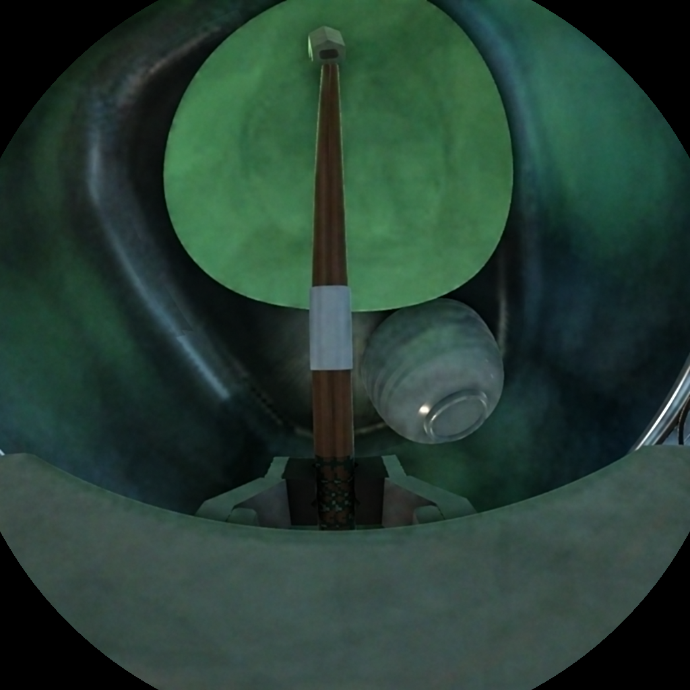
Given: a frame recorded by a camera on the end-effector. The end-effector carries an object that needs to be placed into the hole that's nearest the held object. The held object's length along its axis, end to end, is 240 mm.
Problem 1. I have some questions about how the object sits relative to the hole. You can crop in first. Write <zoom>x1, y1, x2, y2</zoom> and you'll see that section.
<zoom>290, 0, 390, 100</zoom>
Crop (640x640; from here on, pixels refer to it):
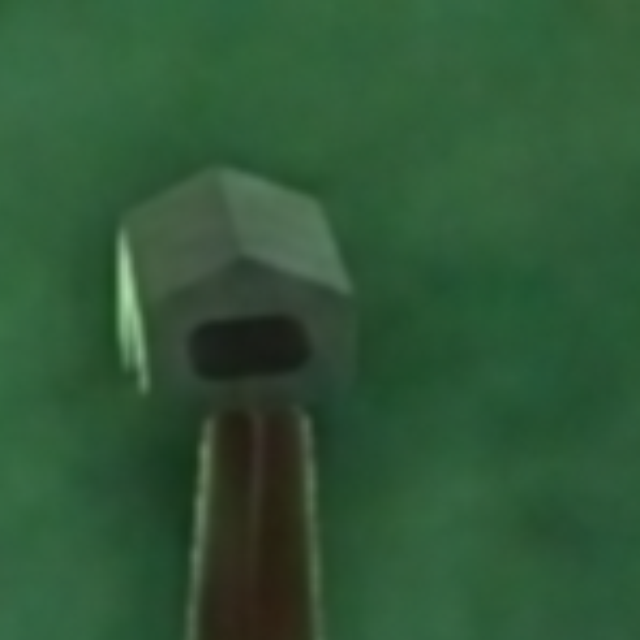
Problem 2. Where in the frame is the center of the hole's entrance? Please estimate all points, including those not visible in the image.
[247, 347]
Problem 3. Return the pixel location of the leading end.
[257, 424]
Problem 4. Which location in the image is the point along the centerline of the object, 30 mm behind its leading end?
[253, 619]
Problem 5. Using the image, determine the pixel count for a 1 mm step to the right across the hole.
13.0
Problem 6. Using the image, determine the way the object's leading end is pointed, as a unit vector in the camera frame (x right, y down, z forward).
[-0.02, -1.00, 0.02]
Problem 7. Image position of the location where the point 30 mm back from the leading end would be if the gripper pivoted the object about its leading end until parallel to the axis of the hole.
[304, 620]
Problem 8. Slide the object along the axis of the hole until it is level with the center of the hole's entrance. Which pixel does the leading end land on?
[247, 383]
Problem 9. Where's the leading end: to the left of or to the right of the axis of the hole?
left
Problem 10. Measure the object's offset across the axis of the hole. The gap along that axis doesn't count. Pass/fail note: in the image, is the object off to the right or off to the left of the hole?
Off to the left
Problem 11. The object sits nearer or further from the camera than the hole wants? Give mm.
Further, 4 mm.
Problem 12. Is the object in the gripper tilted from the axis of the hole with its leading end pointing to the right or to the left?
right
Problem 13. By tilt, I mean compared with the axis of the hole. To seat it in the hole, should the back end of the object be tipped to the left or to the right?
right
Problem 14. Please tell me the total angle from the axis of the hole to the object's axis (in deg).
6 deg
